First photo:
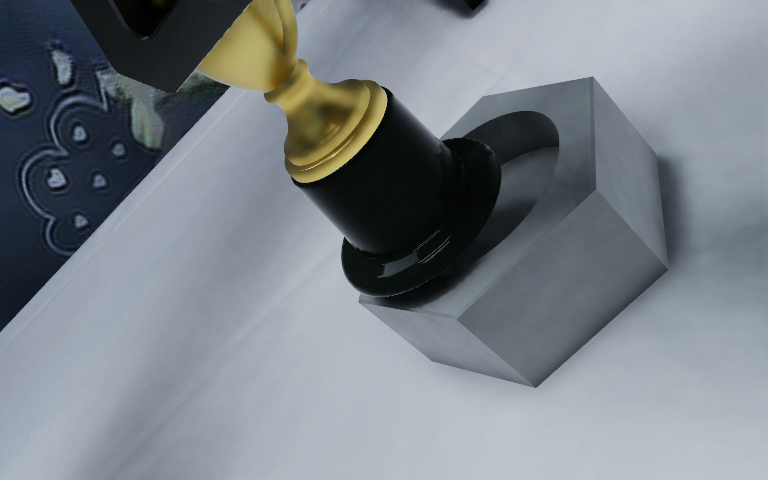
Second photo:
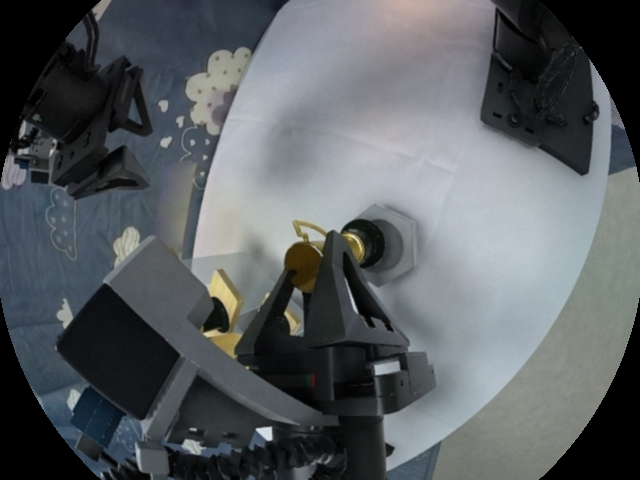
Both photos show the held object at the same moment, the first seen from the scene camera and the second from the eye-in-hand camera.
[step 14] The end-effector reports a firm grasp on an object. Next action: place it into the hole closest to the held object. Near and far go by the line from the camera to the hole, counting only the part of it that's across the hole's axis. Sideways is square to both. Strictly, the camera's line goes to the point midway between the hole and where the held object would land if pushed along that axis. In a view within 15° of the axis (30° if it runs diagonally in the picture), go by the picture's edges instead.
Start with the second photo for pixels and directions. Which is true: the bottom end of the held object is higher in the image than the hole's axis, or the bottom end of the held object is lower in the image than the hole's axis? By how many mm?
higher, 6.0 mm

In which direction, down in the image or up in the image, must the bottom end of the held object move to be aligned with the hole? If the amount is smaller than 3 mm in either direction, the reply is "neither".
down

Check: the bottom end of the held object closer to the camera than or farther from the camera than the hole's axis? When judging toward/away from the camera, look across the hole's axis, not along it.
farther

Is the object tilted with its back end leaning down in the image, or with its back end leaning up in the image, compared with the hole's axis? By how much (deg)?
down, 4.1 deg
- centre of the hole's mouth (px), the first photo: (470, 191)
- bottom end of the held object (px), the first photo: (419, 216)
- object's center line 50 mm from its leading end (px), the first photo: (282, 77)
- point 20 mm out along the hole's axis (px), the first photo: (419, 140)
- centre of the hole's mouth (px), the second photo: (376, 246)
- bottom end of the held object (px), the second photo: (361, 243)
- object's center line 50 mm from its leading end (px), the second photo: (338, 253)
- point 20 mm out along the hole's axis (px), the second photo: (369, 248)
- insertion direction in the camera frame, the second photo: [0.53, -0.06, 0.85]
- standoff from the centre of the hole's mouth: 6.9 mm
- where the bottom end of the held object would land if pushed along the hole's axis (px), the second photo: (363, 243)
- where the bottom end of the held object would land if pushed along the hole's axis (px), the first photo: (437, 233)
